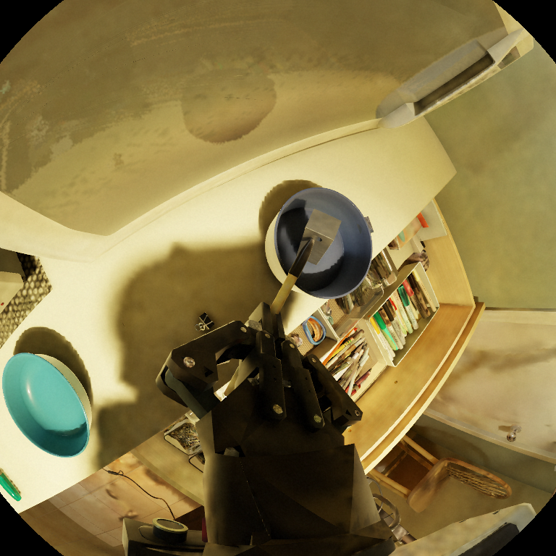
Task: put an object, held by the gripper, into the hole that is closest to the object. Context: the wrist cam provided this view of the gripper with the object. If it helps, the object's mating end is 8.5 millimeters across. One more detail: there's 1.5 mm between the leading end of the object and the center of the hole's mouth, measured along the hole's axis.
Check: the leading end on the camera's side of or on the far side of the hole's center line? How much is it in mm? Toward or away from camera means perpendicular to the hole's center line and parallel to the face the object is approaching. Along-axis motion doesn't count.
far side, 2 mm
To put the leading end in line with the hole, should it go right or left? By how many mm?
right, 3 mm
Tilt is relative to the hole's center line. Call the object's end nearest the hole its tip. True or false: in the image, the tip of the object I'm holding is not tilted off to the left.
True
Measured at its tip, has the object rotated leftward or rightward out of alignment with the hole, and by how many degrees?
Rightward, 4°
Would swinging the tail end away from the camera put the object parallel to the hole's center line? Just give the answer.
no
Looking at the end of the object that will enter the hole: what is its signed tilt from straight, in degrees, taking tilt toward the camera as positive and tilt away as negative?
7°
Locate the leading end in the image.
[312, 239]
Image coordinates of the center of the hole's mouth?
[316, 238]
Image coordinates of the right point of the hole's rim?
[322, 240]
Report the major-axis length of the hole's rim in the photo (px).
11 px
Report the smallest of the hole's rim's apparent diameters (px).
4 px
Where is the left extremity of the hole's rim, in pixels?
[311, 236]
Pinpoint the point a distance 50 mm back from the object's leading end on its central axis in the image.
[283, 293]
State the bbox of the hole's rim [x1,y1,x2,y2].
[311, 235, 322, 241]
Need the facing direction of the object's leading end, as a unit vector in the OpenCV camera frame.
[0.47, -0.88, 0.07]
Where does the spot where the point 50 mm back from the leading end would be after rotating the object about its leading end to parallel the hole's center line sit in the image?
[287, 294]
